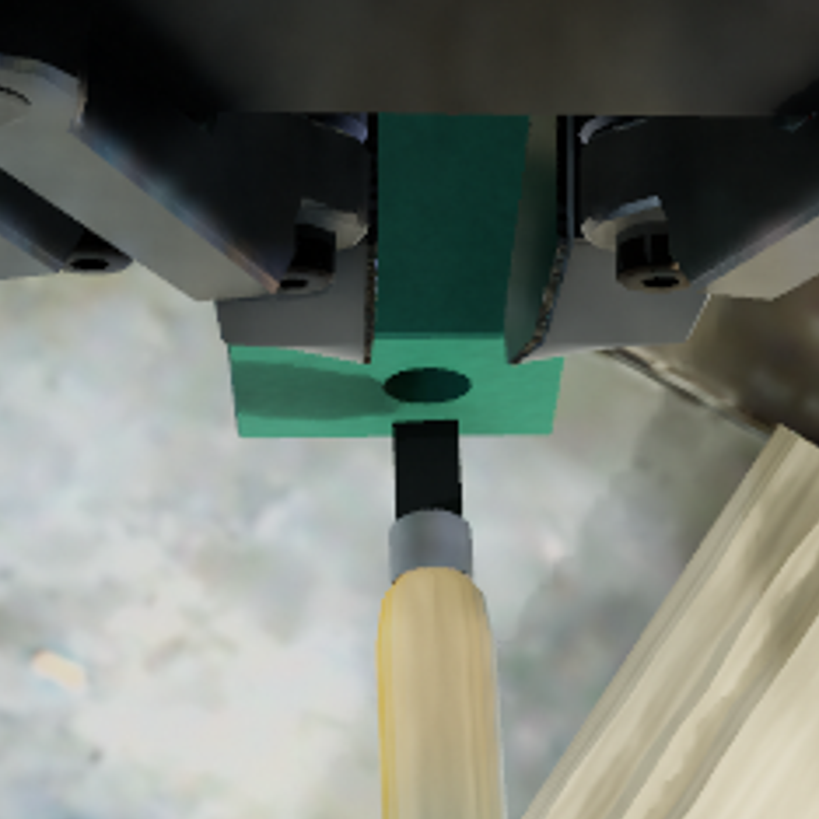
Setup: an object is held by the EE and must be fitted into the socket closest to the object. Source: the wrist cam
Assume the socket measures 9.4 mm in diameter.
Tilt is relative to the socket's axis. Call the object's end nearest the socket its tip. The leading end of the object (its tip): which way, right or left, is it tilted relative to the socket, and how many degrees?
Left, 2°
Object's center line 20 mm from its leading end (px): (432, 583)
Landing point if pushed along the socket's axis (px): (424, 403)
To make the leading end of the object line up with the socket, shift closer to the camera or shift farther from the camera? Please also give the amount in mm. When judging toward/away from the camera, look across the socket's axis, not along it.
5 mm closer
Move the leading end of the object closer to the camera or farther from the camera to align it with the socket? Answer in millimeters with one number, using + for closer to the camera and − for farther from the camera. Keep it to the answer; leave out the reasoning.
5
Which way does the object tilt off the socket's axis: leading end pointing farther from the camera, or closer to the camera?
Farther
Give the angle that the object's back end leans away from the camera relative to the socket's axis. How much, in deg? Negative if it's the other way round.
-9
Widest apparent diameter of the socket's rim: 90 px
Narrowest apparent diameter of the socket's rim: 36 px
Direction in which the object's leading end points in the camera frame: [0.00, -0.88, 0.47]
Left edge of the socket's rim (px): (382, 387)
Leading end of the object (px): (425, 418)
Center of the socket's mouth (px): (426, 386)
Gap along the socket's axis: 2 mm
